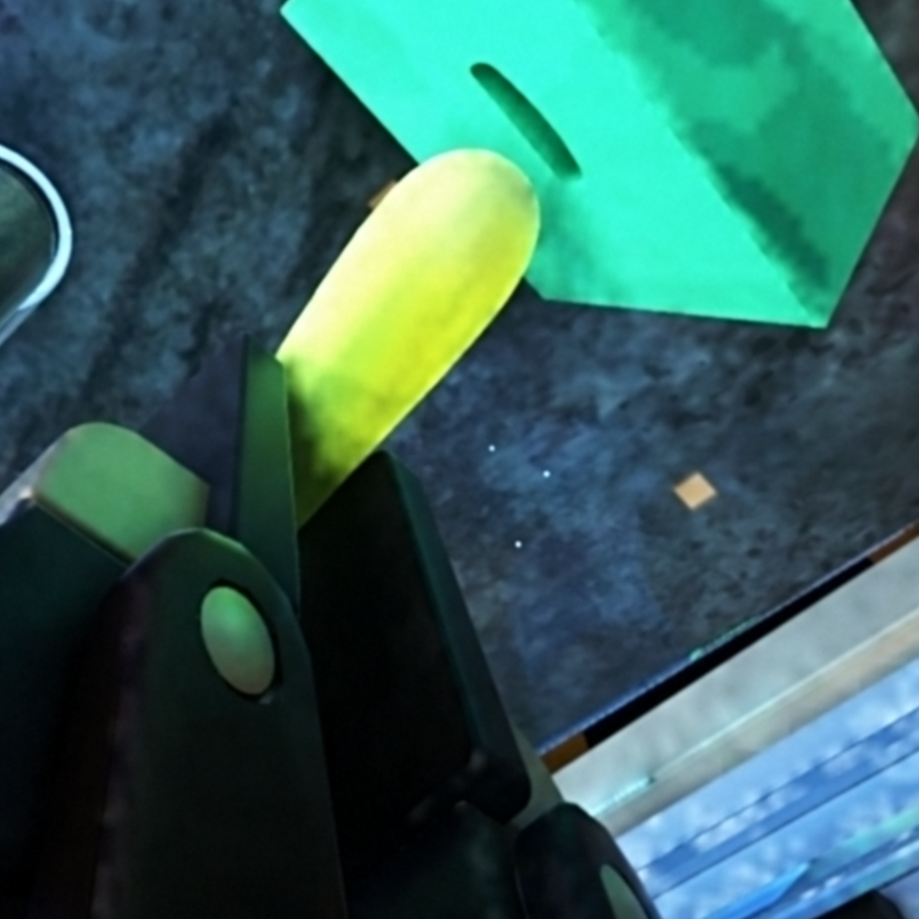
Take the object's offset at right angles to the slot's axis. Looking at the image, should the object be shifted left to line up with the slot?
Yes
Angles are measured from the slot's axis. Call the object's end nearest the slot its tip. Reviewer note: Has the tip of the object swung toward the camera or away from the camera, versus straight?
The tip has swung 9° toward the camera.
